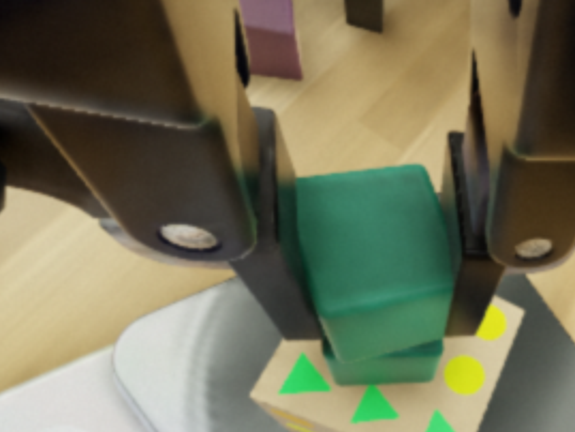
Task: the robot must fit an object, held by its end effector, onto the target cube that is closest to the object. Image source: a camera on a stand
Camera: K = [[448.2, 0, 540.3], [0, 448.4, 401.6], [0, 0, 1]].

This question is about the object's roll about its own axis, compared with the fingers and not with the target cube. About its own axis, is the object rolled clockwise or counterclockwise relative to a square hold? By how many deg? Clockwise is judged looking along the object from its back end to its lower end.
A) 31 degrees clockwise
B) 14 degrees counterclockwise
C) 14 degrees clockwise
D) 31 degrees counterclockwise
B
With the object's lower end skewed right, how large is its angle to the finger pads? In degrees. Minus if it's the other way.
0
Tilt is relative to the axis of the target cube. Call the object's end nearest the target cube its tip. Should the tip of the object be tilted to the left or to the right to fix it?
The tip should be tilted to the left.
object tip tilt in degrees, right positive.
2
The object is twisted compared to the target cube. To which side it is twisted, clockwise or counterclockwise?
Counterclockwise
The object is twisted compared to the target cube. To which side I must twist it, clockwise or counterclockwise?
Clockwise
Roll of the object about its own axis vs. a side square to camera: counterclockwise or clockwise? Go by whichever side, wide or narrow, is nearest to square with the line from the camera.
Counterclockwise
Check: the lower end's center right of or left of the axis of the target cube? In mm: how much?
Right, 0.1 mm
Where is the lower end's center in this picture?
(382, 298)
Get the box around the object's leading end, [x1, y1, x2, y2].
[303, 238, 457, 367]
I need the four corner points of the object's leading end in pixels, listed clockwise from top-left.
(303, 258), (420, 238), (457, 336), (340, 367)
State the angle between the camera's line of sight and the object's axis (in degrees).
26 degrees
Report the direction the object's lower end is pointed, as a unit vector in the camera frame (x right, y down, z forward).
[-0.28, 0.24, 0.93]
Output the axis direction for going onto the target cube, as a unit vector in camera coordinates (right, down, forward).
[-0.32, 0.23, 0.92]
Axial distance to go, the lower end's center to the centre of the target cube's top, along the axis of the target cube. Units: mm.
0.5 mm
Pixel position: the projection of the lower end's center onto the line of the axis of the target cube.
(382, 299)
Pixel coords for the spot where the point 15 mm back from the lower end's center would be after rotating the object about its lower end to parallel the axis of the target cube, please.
(382, 264)
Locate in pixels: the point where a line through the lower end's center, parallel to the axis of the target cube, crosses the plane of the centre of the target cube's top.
(382, 300)
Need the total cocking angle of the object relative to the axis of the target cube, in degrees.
2 degrees
